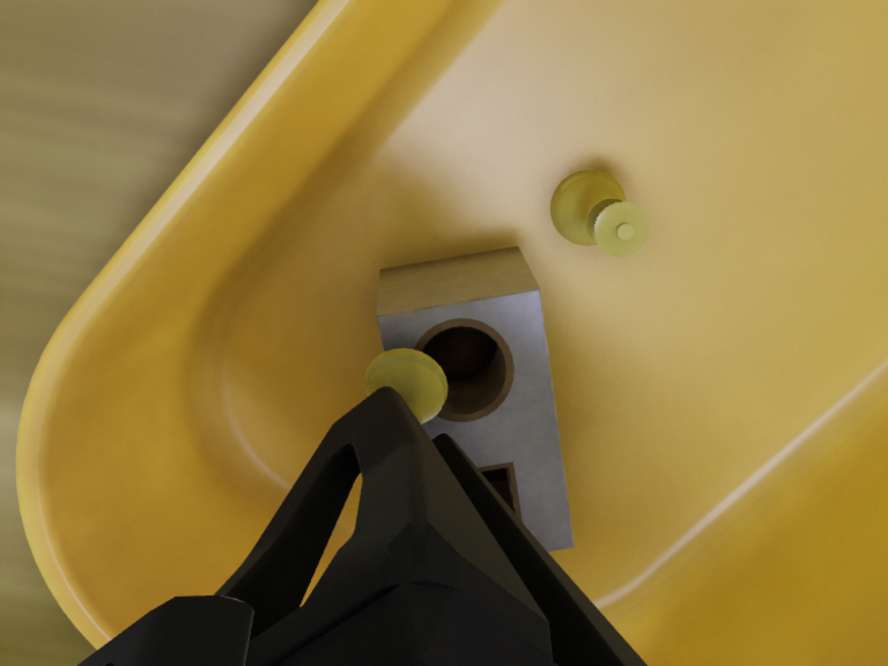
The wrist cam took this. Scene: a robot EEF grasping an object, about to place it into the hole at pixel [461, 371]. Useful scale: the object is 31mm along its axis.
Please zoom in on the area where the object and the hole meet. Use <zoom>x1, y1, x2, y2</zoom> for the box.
<zoom>240, 230, 610, 600</zoom>
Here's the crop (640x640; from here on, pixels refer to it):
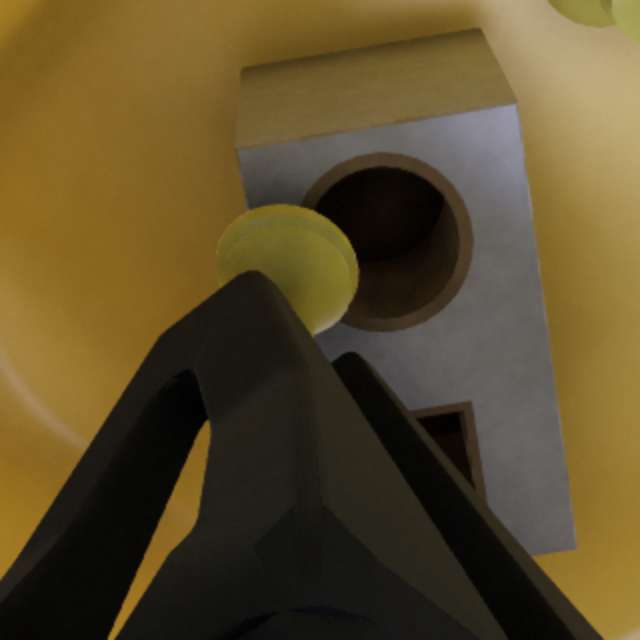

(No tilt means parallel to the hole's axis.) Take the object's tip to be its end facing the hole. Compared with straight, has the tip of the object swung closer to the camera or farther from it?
closer

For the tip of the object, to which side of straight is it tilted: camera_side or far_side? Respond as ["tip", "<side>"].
["tip", "camera_side"]

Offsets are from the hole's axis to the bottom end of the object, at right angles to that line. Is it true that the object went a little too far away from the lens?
No

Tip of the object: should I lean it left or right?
Left.

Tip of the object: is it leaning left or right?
Right.

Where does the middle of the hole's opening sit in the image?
[382, 243]

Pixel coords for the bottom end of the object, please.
[287, 262]

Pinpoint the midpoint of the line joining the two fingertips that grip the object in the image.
[265, 347]

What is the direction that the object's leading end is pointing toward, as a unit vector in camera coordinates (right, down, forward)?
[0.06, -0.61, 0.79]

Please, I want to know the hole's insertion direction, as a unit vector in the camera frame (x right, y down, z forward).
[-0.04, -0.32, 0.95]

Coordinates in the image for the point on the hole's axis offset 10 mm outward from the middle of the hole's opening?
[388, 275]

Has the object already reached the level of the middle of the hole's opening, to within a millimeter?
No

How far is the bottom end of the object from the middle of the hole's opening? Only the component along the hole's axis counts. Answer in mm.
7.6 mm

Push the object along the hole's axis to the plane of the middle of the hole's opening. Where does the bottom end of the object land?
[287, 238]

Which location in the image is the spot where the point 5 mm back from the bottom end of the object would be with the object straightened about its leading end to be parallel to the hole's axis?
[288, 278]
